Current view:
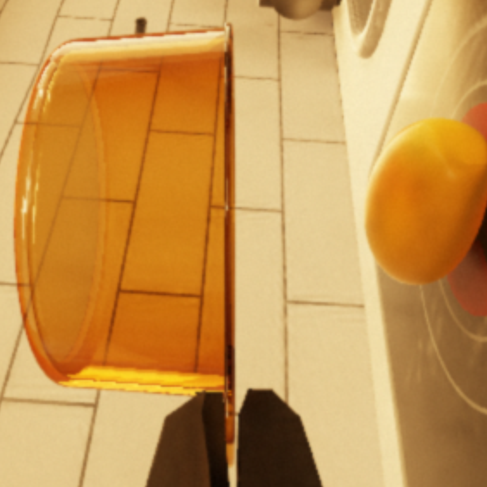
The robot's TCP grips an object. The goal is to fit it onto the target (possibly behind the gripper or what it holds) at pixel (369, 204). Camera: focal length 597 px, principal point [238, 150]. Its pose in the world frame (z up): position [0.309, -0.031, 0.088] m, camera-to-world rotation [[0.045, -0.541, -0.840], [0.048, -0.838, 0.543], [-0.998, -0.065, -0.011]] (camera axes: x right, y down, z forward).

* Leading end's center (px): [232, 207]
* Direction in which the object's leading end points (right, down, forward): [1.00, 0.00, 0.02]
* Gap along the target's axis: 32.6 mm
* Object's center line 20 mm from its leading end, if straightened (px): [147, 202]
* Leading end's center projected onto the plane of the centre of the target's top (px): [370, 216]
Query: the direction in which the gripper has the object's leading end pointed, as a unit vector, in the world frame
[0.03, 0.06, -1.00]
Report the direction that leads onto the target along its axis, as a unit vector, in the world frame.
[0.00, 0.00, -1.00]
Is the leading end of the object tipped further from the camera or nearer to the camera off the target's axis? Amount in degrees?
0 deg
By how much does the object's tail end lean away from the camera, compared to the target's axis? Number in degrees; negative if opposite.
0
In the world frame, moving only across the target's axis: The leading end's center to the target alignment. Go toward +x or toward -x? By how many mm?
0.3 mm -x
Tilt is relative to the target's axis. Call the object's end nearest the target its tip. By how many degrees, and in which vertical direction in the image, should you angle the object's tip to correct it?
4° down
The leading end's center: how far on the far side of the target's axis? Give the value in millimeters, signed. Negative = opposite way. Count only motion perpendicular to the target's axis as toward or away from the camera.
-1.9
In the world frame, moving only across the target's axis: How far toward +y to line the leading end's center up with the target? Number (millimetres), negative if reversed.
3.5
